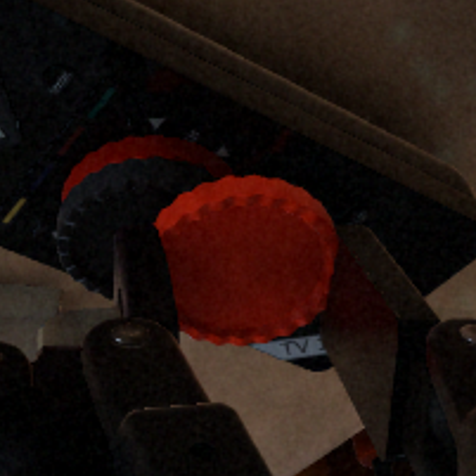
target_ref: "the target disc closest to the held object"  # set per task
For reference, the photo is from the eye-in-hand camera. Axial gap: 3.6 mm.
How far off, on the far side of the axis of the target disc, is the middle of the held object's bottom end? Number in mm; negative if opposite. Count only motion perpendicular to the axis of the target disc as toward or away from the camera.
-1.0
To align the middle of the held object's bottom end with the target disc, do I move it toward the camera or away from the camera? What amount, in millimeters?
away, 1.0 mm
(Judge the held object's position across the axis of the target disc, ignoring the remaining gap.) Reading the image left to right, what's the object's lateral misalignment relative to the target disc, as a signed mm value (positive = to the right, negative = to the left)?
+15.3 mm
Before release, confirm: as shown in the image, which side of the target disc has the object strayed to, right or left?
Right
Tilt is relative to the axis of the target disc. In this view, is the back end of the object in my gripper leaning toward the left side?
No
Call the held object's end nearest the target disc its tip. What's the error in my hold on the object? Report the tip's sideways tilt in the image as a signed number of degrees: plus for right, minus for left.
-2°
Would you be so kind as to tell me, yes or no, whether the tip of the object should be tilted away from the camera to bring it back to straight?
No
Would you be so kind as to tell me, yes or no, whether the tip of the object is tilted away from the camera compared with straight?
Yes
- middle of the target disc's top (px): (149, 247)
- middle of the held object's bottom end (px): (238, 251)
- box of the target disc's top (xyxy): [56, 181, 243, 306]
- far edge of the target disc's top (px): (158, 306)
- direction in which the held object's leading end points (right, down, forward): [0.00, -0.53, 0.85]
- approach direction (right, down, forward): [0.02, -0.65, 0.76]
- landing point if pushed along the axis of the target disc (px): (236, 235)
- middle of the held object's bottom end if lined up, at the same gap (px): (150, 263)
